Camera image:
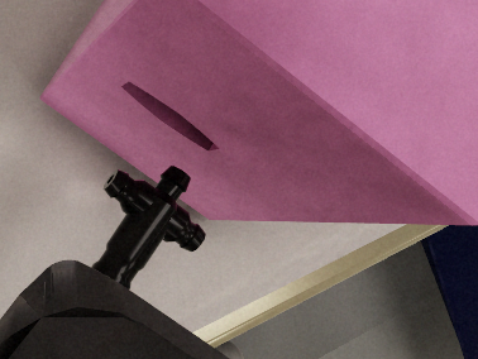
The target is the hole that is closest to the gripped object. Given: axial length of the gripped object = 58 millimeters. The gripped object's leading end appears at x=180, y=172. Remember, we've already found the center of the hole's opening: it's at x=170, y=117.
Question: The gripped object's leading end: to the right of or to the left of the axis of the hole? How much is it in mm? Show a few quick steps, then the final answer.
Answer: Leading end at x=180, y=172, hole at x=170, y=117
Gap along the axis ≈ 8.7 mm
Pushed straight in, it lands at x=204, y=134
Its miss has a component of 38.3 px to the right
Scale that way ≈ 5.22 px/mm
Offset = 38.3 / 5.22 = 7.3 mm
Final answer: right, 7.3 mm
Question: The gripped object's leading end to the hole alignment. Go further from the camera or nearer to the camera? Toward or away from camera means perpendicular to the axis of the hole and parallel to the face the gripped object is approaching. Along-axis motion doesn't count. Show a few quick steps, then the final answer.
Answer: Leading end at x=180, y=172, hole at x=170, y=117
Gap along the axis ≈ 8.7 mm
Pushed straight in, it lands at x=204, y=134
Its miss has a component of 3.2 px nearer to the camera
Scale that way ≈ 1.74 px/mm
Offset = 3.2 / 1.74 = 1.8 mm
Final answer: further
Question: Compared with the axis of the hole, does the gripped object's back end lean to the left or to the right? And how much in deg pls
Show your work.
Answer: Leading end at x=180, y=172
20 mm back along its center line: x=122, y=260
If it were straight, that would be at x=123, y=261
The difference has a component of 2.0 px to the left
At about 5.36 px/mm, that's 2.0 / 5.36 = 0.4 mm
Its back end leans asin(0.4 / 20) = 1° that way, so its leading end points to the right
Final answer: left, 1°
